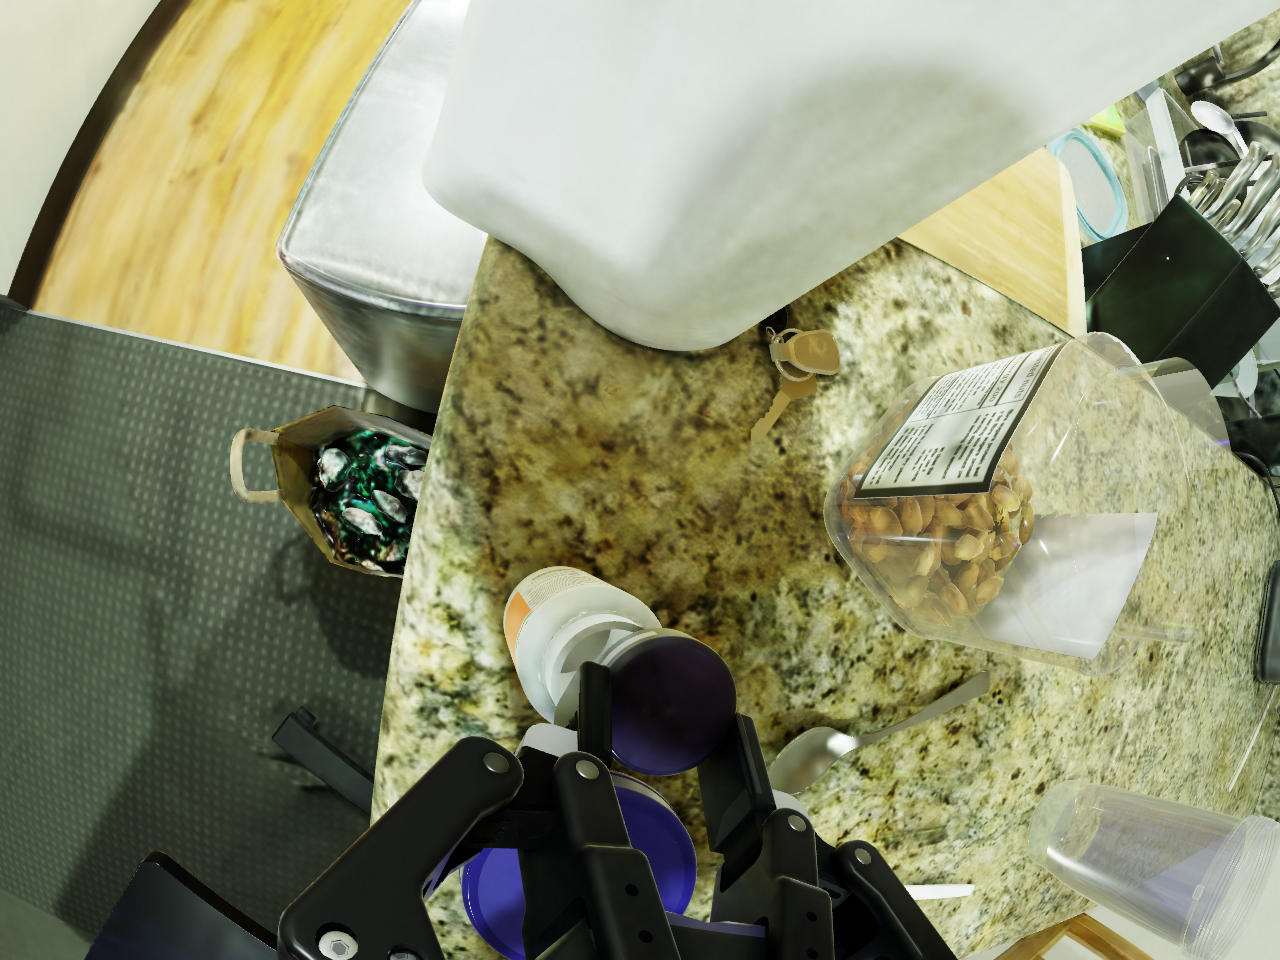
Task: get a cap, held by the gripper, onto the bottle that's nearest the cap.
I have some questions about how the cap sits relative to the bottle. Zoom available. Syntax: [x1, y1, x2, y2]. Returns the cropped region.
[490, 500, 770, 780]
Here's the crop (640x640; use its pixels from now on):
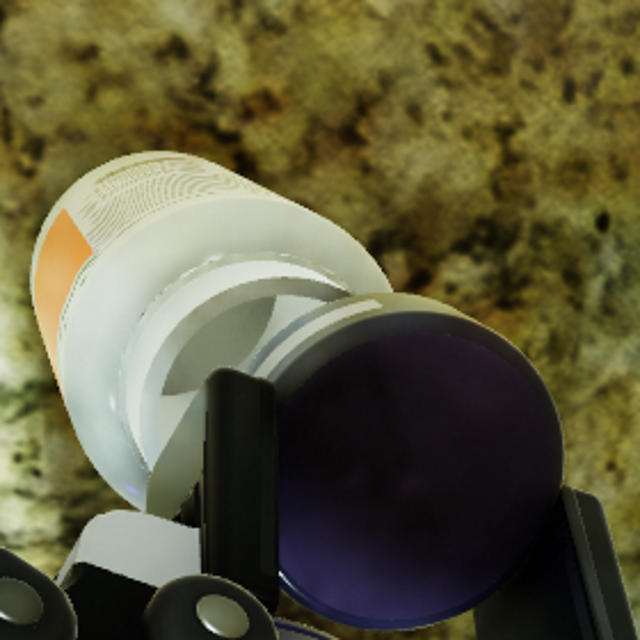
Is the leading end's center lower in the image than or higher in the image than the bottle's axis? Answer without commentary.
lower
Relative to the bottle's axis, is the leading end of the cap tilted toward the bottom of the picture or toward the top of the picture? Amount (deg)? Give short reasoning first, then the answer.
Leading end at (376, 445)
10 mm back along its center line: (398, 468)
If it were straight, that would be at (401, 468)
The difference has a component of 0.3 px toward the top of the picture
At about 7.91 px/mm, that's 0.3 / 7.91 = 0.0 mm
Its back end leans asin(0.0 / 10) = 0° that way
Answer: 0°
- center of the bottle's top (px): (280, 414)
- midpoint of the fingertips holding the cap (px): (378, 478)
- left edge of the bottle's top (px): (137, 422)
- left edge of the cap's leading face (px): (217, 456)
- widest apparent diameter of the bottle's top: 281 px
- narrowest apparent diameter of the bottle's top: 262 px
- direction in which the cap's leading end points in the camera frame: [-0.25, 0.05, 0.97]
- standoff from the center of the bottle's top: 5.7 mm
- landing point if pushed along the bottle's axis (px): (362, 433)
